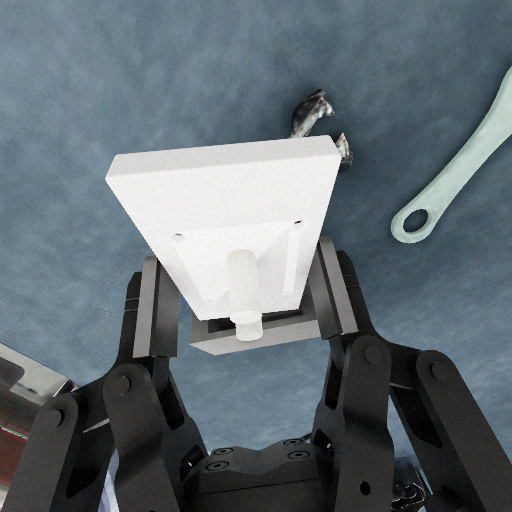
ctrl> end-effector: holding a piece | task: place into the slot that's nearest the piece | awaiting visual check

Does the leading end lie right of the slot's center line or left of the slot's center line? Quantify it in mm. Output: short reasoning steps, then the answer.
Leading end at (248, 306), slot at (253, 315)
Gap along the axis ≈ 7.5 mm
Pushed straight in, it lands at (252, 311)
Its miss has a component of 0.9 px left
Scale that way ≈ 1.53 px/mm
Offset = 0.9 / 1.53 = 0.6 mm
=> left, 0.6 mm

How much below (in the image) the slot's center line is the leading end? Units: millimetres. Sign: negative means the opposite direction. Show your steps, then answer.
Leading end at (248, 306), slot at (253, 315)
Gap along the axis ≈ 7.5 mm
Pushed straight in, it lands at (252, 311)
Its miss has a component of 4.3 px up in the image
Scale that way ≈ 1.54 px/mm
Offset = 4.3 / 1.54 = 2.8 mm
=> -2.8

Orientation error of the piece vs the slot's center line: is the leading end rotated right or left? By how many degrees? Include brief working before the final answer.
Leading end at (248, 306)
50 mm back along its center line: (241, 260)
If it were straight, that would be at (213, 266)
The difference has a component of 26.7 px right
At about 2.19 px/mm, that's 26.7 / 2.19 = 12.2 mm
Its back end leans asin(12.2 / 50) = 14° that way, so its leading end points left
=> left, 14°

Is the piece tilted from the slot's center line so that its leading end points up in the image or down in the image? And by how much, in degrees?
down, 2°
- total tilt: 14°
